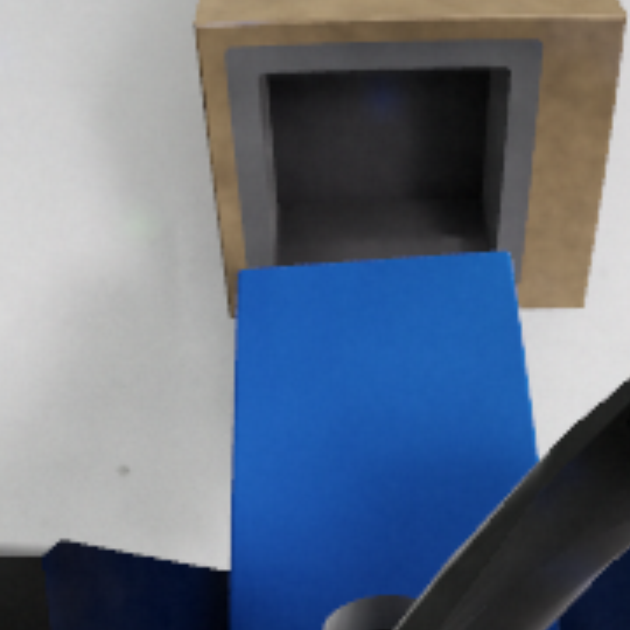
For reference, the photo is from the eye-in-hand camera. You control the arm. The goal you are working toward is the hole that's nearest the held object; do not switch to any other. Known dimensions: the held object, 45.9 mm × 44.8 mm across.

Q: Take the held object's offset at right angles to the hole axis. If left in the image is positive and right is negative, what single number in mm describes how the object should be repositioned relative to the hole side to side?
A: -3.2 mm
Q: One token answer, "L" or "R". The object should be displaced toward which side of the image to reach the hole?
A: R
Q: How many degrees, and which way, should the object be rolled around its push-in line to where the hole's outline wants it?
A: 4° clockwise.
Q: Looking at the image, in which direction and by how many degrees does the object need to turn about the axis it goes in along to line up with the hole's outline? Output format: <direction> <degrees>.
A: clockwise 4
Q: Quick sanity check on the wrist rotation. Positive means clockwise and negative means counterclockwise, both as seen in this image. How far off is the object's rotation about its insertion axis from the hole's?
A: -4°
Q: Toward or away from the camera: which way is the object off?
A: Away from the camera
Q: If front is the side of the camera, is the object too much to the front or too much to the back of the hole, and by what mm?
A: Too much to the back, 13.8 mm.
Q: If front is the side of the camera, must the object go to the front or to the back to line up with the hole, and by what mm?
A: To the front, 13.8 mm.
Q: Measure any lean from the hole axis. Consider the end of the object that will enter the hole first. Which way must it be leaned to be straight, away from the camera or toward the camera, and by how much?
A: Away from the camera, 14°
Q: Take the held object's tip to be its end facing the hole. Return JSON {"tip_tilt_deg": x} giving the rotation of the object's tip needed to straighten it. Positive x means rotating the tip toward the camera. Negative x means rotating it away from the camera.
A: {"tip_tilt_deg": -14}
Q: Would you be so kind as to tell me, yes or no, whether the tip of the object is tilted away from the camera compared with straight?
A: No
